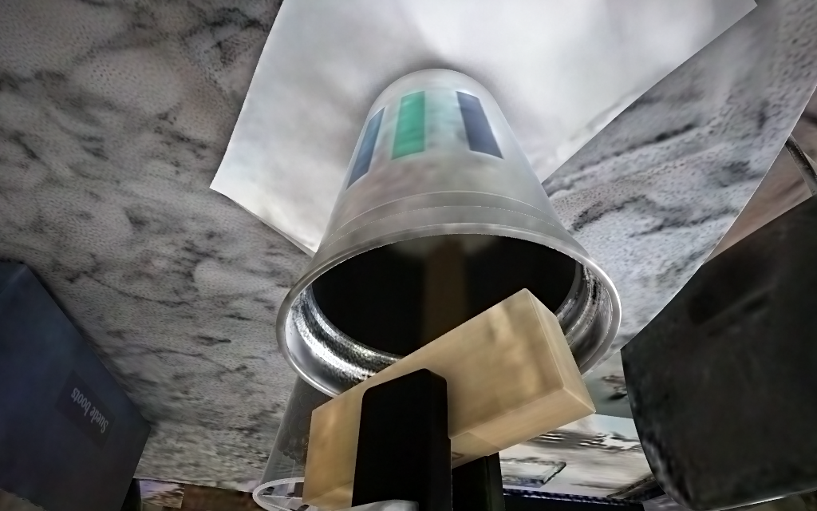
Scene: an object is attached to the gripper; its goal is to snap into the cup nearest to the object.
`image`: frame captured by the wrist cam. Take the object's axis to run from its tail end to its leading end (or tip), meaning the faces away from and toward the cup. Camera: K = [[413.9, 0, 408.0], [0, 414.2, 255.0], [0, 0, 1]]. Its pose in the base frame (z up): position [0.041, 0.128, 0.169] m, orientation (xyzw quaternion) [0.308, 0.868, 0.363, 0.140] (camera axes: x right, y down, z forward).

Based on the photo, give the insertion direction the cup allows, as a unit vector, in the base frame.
[0.00, 0.00, -1.00]
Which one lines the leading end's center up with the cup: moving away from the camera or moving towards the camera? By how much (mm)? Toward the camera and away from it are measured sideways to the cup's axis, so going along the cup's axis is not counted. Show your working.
Leading end at [421, 367], cup at [443, 348]
Gap along the axis ≈ 9.0 mm
Pushed straight in, it lands at [421, 339]
Its miss has a component of 9.9 px towards the camera
Scale that way ≈ 1.87 px/mm
Offset = 9.9 / 1.87 = 5.3 mm
=> away, 5.3 mm
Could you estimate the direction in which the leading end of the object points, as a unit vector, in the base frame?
[0.11, 0.00, -0.99]
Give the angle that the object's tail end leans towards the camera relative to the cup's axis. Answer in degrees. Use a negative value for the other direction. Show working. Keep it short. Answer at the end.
If it were straight, the object would be seen about 61° from end-on
It's seen about 57° from end-on
Its tail end leans 61 - 57 = 4° towards the camera, so its leading end points away from the camera
=> 4
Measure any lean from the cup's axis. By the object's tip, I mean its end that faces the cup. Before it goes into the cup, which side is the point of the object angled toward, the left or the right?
It's angled toward the left.
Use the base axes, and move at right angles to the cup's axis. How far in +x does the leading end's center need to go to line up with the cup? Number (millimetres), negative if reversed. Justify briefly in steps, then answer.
Move right ≈ 6.4 mm, along [-0.80, 0.59, 0.00]
Move away from the camera ≈ 5.3 mm, along [0.59, 0.80, 0.00]
x: 6.4 × -0.8 + 5.3 × 0.59 = -2.0 mm
=> -2.0
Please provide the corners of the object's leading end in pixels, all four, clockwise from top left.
[311, 410], [525, 285], [556, 315], [347, 425]
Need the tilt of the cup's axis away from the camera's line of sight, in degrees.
58°
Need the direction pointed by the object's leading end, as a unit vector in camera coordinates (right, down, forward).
[-0.06, -0.67, 0.74]
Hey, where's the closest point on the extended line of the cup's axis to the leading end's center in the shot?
[444, 376]
